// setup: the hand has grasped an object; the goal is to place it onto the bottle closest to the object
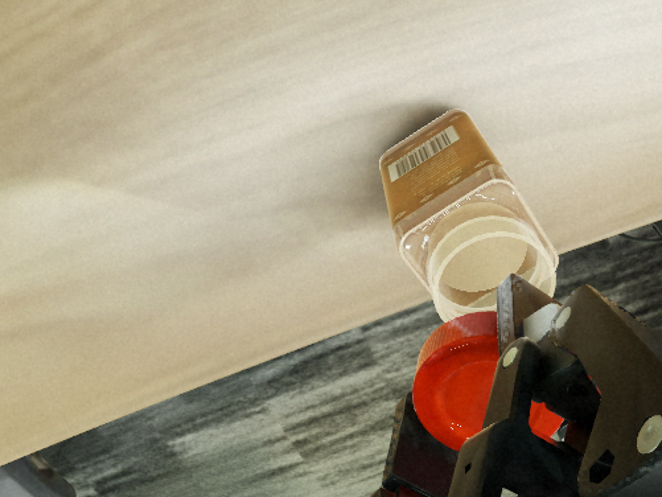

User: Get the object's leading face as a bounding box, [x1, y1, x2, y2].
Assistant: [417, 310, 566, 428]

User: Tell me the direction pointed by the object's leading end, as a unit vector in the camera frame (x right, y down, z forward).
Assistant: [0.06, -0.57, 0.82]

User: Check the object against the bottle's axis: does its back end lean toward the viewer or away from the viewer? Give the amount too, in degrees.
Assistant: toward, 6°

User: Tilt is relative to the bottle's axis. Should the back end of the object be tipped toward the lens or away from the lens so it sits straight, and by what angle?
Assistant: Away from the lens, 6°

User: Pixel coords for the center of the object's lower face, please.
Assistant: (491, 373)

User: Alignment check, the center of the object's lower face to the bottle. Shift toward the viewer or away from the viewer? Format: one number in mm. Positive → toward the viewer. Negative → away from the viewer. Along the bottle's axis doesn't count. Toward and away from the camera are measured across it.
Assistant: +18.8

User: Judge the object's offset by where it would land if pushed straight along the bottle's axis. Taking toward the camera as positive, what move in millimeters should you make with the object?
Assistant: 18.8 mm

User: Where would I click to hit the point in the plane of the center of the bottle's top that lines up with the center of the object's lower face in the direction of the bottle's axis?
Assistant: (483, 347)

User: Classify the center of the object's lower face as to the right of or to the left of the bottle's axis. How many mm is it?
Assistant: left, 9.7 mm

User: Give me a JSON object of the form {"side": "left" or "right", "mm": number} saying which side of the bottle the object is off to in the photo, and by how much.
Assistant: {"side": "left", "mm": 9.7}

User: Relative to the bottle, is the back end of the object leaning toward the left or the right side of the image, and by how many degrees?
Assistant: Toward the left side, 12 degrees

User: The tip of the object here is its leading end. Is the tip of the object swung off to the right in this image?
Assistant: Yes.

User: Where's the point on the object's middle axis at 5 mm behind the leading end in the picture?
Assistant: (491, 383)

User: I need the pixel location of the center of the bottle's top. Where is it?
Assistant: (495, 288)

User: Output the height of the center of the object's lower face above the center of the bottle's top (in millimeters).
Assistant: 13.3 mm

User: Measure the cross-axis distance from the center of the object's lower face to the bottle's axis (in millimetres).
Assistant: 21.2 mm
